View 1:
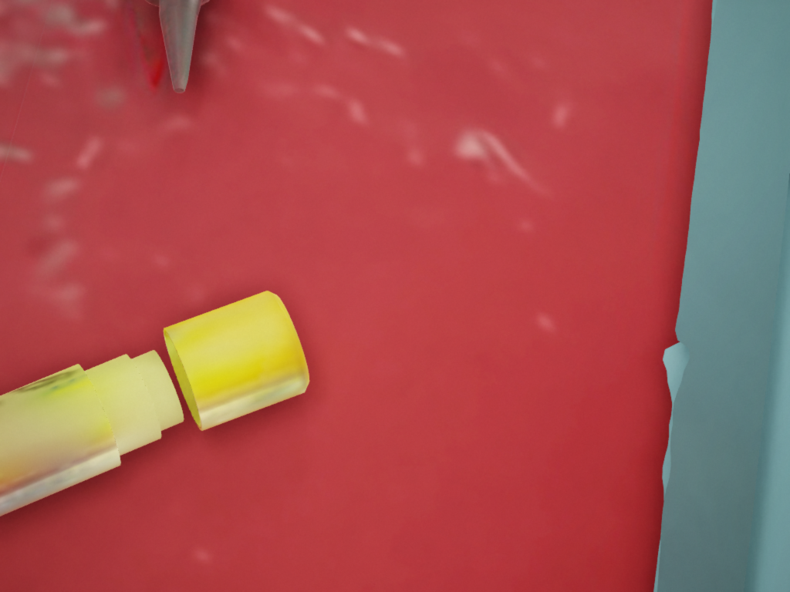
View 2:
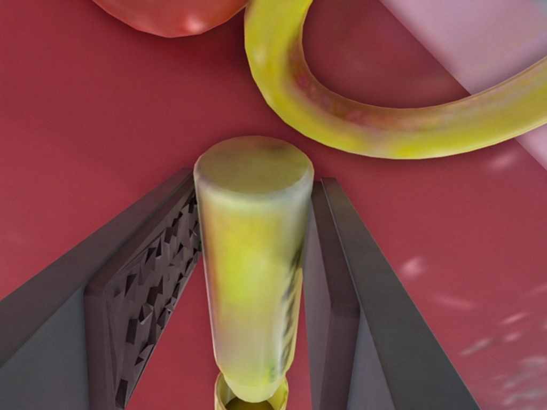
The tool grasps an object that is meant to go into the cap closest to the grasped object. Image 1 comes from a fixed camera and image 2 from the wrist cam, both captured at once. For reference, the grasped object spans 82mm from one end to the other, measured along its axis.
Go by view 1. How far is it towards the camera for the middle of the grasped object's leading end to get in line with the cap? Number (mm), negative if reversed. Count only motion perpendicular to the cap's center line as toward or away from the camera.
2.3
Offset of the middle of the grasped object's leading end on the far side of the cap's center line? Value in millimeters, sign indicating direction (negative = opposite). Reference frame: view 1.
2.3
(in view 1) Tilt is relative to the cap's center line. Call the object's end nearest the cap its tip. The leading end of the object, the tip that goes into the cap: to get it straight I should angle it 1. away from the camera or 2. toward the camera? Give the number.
2
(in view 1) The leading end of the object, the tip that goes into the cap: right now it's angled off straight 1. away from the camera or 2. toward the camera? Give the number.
1
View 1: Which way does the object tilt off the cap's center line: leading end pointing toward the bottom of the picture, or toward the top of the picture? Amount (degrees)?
2° up
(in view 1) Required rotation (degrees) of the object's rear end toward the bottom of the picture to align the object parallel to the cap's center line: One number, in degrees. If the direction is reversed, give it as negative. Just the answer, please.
-2
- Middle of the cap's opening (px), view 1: [182, 379]
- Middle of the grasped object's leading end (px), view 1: [168, 385]
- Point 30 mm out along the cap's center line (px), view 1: [53, 427]
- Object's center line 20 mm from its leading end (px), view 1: [84, 420]
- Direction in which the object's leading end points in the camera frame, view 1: [0.90, -0.37, 0.23]
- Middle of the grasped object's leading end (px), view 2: [254, 376]
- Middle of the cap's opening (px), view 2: [251, 387]
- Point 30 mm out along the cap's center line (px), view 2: [257, 332]
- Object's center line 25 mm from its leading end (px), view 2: [254, 331]
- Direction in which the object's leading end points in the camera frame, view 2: [-0.03, 0.78, 0.62]
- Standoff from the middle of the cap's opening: 3.3 mm
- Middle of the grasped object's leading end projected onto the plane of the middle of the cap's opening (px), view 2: [254, 381]
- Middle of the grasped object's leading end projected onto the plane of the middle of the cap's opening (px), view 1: [182, 380]
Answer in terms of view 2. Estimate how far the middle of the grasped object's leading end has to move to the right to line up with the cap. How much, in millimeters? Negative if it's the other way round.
-0.6
